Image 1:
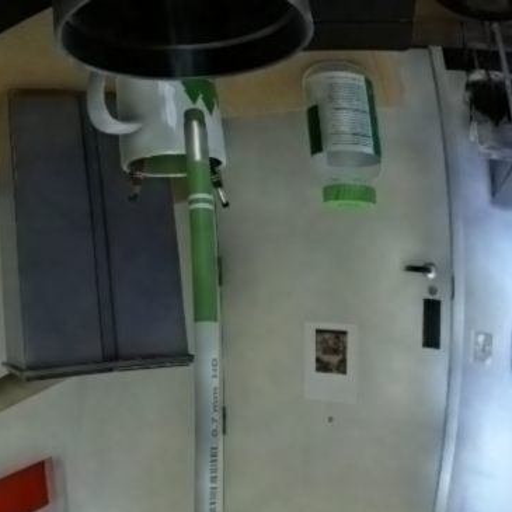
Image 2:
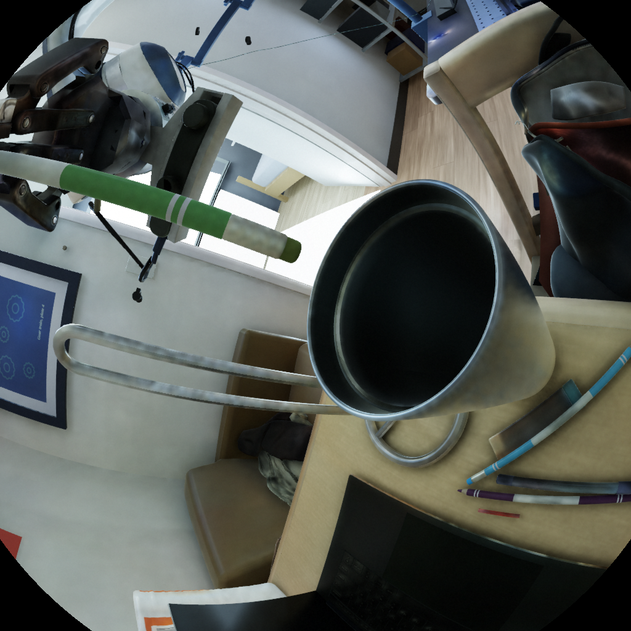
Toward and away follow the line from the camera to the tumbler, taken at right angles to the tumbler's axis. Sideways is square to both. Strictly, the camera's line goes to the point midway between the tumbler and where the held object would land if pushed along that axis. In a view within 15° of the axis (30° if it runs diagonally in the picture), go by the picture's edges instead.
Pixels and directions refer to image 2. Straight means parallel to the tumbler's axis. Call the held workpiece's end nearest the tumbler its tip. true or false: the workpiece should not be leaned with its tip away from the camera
false

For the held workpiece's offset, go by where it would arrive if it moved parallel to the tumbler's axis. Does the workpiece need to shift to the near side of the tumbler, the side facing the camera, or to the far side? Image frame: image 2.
near

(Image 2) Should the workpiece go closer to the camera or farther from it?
Closer

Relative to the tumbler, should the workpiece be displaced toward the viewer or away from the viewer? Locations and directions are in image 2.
Toward the viewer
